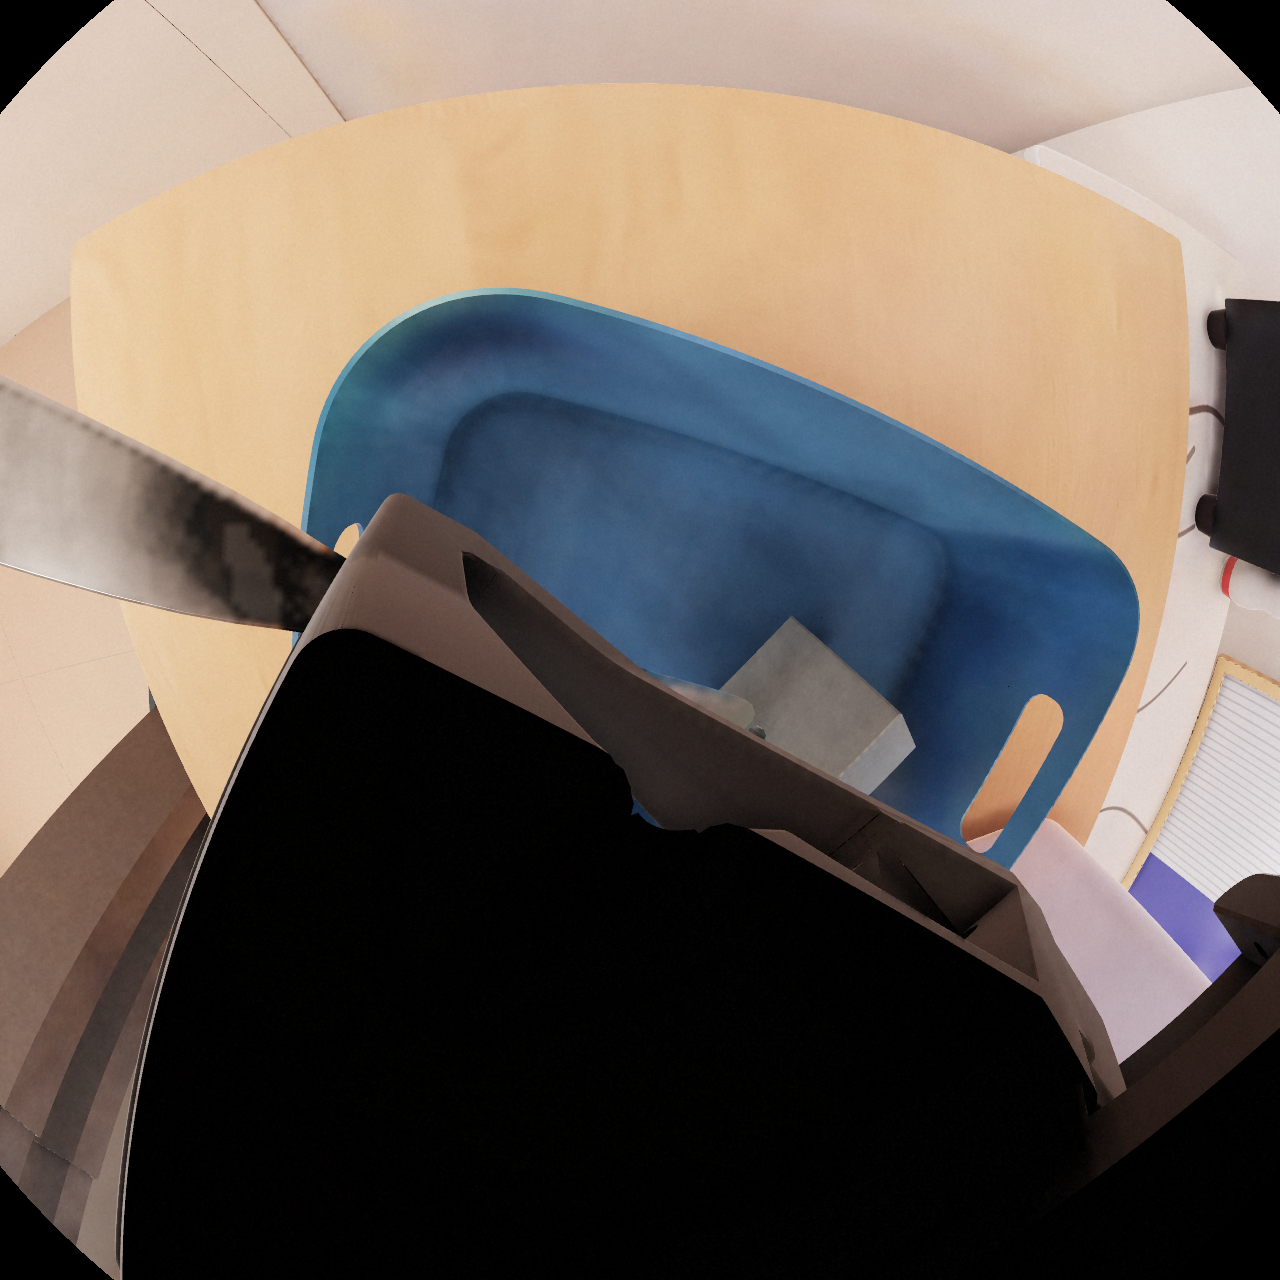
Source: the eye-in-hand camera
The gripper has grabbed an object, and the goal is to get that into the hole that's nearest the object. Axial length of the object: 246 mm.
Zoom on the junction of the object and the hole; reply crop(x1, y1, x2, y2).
crop(710, 660, 860, 810)
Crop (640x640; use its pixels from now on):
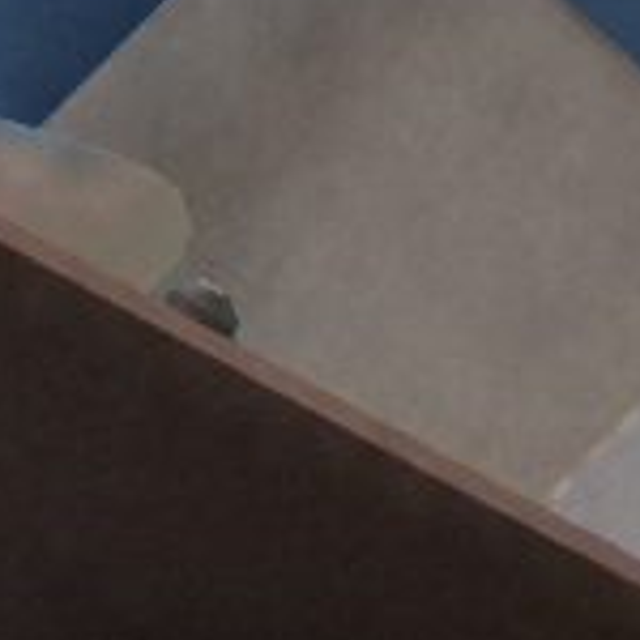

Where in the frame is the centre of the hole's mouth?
[140, 378]

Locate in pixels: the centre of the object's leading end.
[138, 277]

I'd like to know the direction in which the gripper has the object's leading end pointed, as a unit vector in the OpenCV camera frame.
[0.53, 0.24, 0.82]

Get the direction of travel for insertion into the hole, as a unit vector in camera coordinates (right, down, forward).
[0.53, 0.39, 0.76]

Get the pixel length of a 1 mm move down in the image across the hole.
14.0

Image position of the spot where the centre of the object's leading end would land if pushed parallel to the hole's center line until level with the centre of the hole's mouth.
[196, 318]

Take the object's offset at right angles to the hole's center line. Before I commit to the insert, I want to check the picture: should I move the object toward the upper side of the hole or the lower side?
Move it toward the lower side in the picture.

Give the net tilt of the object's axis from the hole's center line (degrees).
9.3°
